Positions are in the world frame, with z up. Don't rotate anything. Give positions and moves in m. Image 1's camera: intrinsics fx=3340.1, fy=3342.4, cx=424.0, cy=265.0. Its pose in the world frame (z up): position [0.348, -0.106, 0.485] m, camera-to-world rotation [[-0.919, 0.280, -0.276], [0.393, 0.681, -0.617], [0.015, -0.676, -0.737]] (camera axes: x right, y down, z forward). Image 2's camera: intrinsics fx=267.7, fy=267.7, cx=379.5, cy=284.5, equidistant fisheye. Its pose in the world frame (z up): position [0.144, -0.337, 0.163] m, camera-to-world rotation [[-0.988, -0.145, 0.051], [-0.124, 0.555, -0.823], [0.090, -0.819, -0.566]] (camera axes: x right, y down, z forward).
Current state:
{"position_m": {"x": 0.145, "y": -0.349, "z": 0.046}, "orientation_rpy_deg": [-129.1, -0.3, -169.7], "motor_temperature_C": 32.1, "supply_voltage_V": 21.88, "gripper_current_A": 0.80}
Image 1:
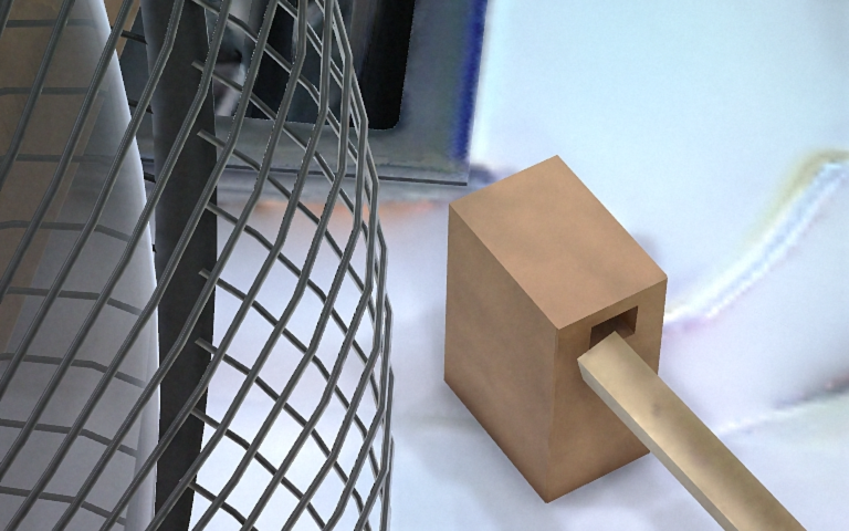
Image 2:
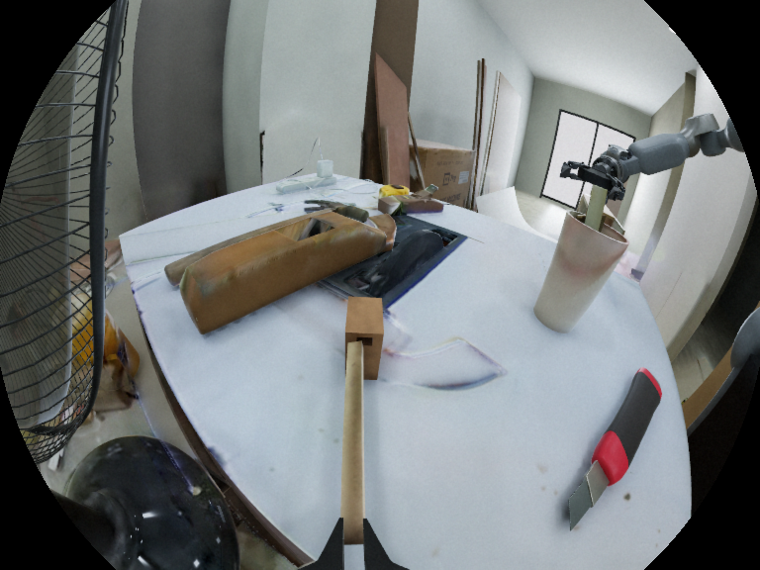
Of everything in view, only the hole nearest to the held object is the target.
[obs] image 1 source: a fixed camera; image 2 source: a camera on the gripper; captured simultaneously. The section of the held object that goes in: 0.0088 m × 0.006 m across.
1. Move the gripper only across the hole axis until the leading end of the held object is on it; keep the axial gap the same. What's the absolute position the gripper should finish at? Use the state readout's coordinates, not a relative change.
{"x": 0.140, "y": -0.350, "z": 0.046}
